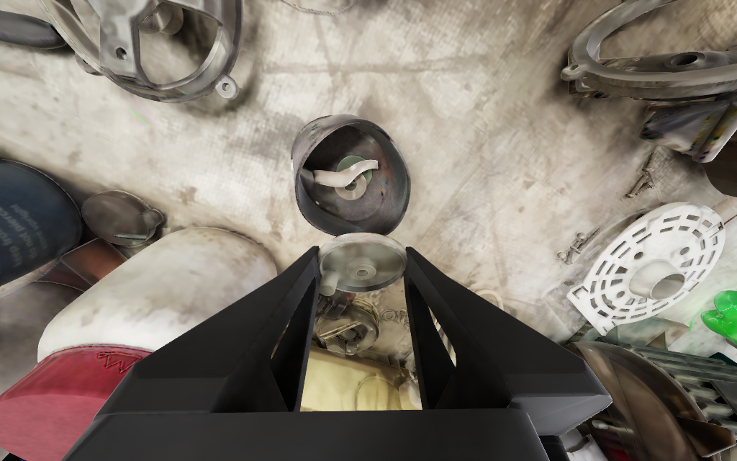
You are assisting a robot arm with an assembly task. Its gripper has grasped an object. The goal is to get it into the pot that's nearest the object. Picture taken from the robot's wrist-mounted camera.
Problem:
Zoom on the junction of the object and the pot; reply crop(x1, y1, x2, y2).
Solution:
crop(210, 0, 520, 310)
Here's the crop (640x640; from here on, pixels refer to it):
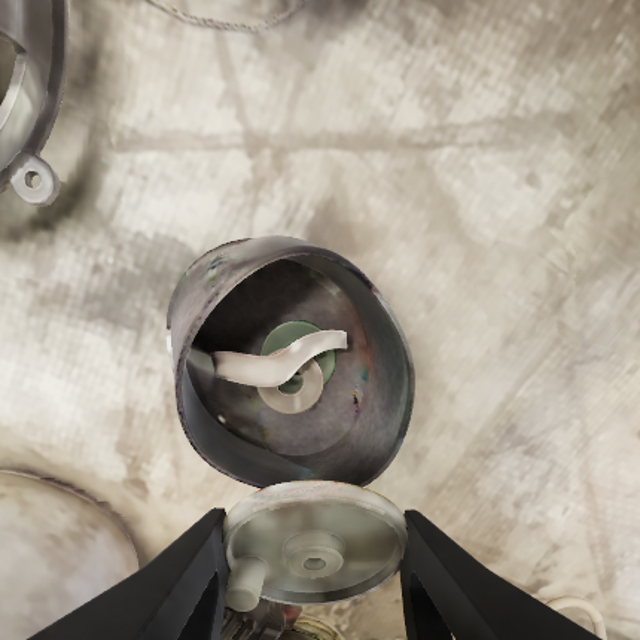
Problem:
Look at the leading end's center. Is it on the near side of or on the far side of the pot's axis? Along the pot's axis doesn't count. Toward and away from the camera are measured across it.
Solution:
Far side
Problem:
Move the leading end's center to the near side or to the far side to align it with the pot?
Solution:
Near side
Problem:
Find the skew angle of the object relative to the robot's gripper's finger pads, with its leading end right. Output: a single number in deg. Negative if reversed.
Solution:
-1
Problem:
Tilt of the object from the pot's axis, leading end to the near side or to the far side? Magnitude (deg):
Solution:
Near side, 18°
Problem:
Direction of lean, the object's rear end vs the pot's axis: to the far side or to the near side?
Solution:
Far side
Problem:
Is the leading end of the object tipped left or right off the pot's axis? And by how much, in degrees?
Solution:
Right, 3°
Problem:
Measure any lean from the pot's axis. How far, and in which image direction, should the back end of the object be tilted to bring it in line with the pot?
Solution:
3° to the right
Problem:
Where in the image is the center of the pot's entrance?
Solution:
(303, 390)
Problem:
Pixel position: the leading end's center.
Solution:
(314, 538)
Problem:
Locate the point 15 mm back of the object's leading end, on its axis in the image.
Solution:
(316, 593)
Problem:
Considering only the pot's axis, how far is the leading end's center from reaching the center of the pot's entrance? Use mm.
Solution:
40 mm
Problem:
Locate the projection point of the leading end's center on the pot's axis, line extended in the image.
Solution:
(307, 448)
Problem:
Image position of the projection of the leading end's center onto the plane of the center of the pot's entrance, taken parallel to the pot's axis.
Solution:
(308, 464)
